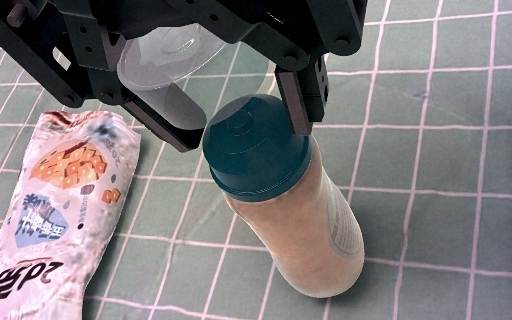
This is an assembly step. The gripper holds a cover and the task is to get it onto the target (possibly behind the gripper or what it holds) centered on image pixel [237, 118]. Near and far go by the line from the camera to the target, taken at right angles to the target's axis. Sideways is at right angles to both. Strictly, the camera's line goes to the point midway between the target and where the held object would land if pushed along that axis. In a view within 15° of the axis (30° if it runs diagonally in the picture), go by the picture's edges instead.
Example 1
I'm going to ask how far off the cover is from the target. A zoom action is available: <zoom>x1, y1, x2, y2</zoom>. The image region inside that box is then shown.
<zoom>110, 20, 300, 210</zoom>
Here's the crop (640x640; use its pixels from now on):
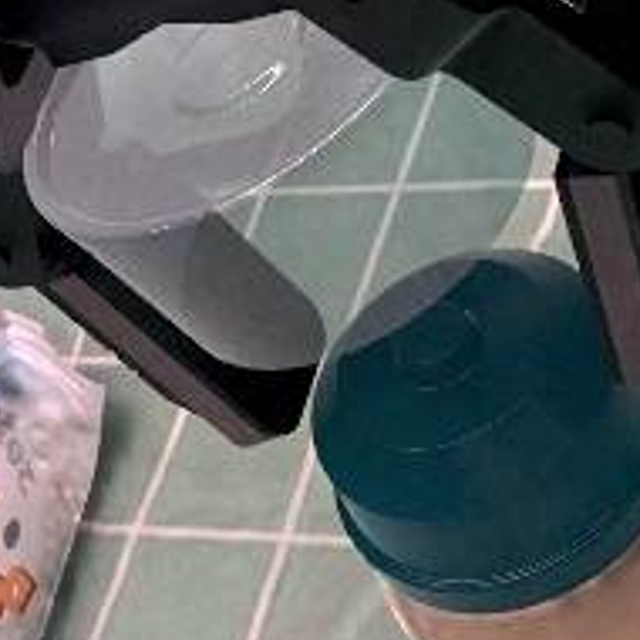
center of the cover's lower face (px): [352, 207]
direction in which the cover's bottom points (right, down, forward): [0.46, 0.58, 0.68]
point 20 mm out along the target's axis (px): [367, 234]
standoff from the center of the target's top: 24.8 mm
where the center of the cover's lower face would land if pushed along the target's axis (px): [431, 330]
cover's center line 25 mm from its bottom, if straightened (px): [258, 60]
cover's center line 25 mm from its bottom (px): [235, 53]
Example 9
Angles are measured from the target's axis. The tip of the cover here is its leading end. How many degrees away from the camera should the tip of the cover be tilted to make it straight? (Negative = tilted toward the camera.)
8.3°
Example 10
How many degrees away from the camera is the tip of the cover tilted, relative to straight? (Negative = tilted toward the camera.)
-8.3°
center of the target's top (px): [430, 332]
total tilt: 9.2°
